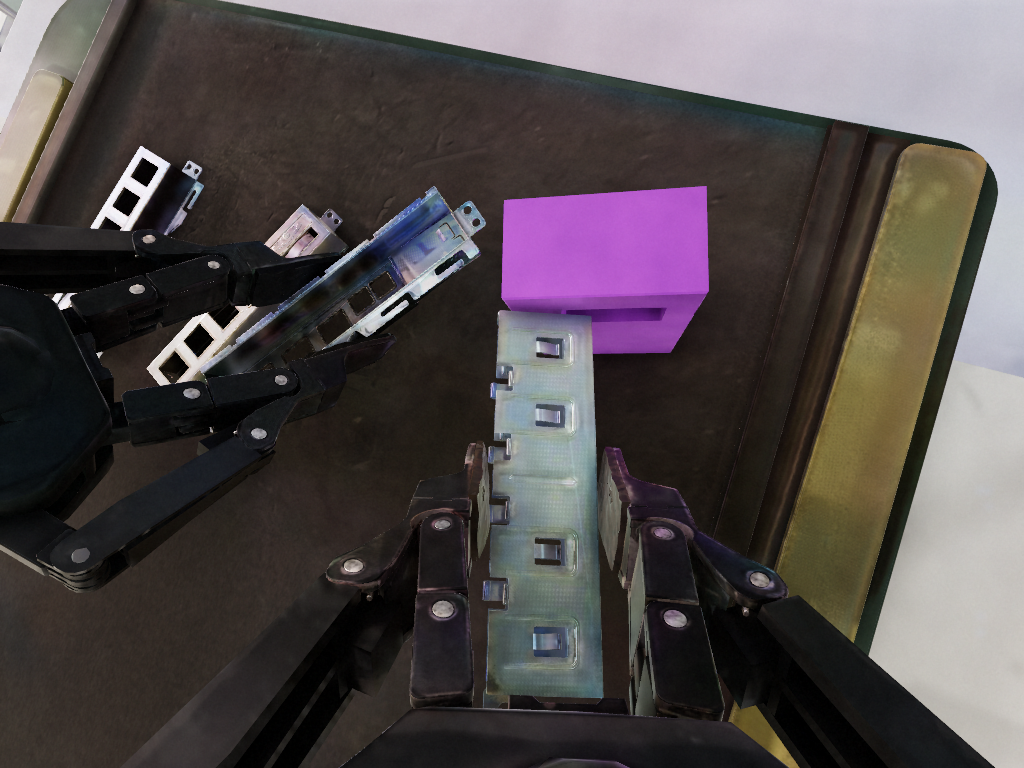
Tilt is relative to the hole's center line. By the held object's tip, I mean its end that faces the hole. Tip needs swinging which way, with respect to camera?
Toward the camera.
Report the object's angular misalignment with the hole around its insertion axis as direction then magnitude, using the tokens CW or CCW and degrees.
CW 14
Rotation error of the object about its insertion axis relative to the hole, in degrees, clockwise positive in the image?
+14
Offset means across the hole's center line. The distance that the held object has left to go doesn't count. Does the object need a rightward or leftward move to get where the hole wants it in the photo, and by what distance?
Rightward, 24.2 mm
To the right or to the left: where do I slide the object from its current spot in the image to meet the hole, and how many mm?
To the right, 24.2 mm
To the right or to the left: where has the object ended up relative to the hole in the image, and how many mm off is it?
To the left, 24.2 mm
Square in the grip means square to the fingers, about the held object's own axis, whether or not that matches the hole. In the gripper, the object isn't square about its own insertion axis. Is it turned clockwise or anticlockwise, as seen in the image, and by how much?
clockwise, 4°
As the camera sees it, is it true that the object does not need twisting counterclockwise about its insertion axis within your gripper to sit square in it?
No
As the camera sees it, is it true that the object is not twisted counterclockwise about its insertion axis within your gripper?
Yes
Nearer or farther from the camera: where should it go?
farther
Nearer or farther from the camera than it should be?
nearer
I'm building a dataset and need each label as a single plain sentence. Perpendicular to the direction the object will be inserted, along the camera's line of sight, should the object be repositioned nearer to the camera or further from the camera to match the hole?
It should be repositioned further from the camera.
